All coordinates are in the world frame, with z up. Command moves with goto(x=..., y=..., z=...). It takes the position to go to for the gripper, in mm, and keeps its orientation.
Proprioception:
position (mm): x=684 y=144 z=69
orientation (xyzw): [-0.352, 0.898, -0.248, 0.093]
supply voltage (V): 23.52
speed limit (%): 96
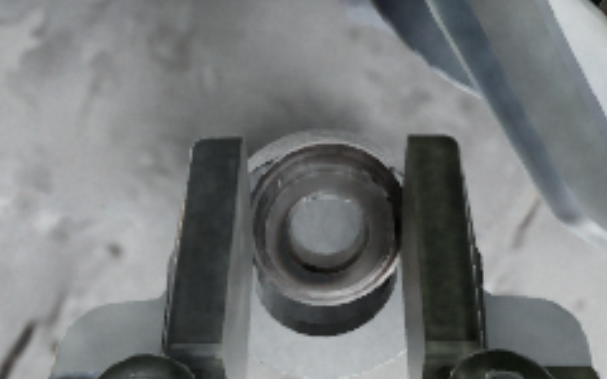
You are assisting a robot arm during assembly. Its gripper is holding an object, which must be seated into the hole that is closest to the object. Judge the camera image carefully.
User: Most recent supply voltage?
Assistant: 23.52 V

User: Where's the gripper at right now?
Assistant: x=684 y=144 z=69

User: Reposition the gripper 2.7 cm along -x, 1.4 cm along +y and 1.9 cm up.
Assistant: goto(x=657, y=158, z=88)
